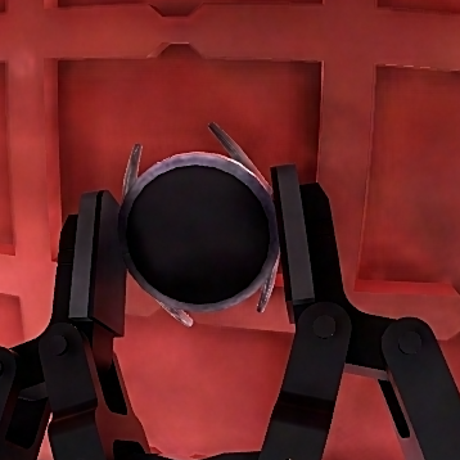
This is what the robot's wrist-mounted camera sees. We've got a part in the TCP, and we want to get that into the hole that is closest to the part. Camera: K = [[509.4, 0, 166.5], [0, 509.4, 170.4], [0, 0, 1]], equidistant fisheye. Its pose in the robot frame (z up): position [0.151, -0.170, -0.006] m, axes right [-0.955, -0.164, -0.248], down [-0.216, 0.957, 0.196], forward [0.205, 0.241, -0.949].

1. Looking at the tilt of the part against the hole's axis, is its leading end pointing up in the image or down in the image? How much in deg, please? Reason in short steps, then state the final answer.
Leading end at (201, 227)
10 mm back along its center line: (196, 236)
If it were straight, that would be at (195, 238)
The difference has a component of 2.0 px up in the image
At about 3.41 px/mm, that's 2.0 / 3.41 = 0.6 mm
Its tail end leans asin(0.6 / 10) = 3° that way, so its leading end points down in the image
Answer: Down, 3°

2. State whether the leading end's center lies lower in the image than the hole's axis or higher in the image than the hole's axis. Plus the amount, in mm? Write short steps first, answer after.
Leading end at (201, 227), hole at (173, 170)
Gap along the axis ≈ 13.8 mm
Pushed straight in, it lands at (209, 214)
Its miss has a component of 41.7 px down in the image
Scale that way ≈ 3.04 px/mm
Offset = 41.7 / 3.04 = 13.7 mm
Answer: Lower, 13.7 mm

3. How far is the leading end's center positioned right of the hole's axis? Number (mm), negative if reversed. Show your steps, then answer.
Leading end at (201, 227), hole at (173, 170)
Gap along the axis ≈ 13.8 mm
Pushed straight in, it lands at (209, 214)
Its miss has a component of 36.5 px right
Scale that way ≈ 3.07 px/mm
Offset = 36.5 / 3.07 = 11.9 mm
Answer: 11.9

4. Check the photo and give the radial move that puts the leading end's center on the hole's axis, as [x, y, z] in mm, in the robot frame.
[14.0, -11.5, 0.0]

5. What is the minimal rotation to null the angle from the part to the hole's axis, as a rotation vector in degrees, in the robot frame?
[-4, 2, 0]

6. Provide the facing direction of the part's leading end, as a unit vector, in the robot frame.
[0.04, 0.07, -1.00]

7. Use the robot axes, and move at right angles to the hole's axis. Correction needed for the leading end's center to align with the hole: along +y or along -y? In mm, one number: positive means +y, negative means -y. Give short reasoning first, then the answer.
Move right ≈ -11.9 mm, along [-0.99, -0.17, 0.00]
Move down in the image ≈ -13.7 mm, along [-0.17, 0.99, 0.00]
y: -11.9 × -0.17 + -13.7 × 0.99 = -11.5 mm
Answer: -11.5

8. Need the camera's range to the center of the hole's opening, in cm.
16.2 cm

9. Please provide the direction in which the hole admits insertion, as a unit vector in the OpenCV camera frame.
[0.25, -0.20, 0.95]

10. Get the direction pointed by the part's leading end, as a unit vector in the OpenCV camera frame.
[0.20, -0.14, 0.97]

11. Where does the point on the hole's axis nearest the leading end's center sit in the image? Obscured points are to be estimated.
(162, 180)
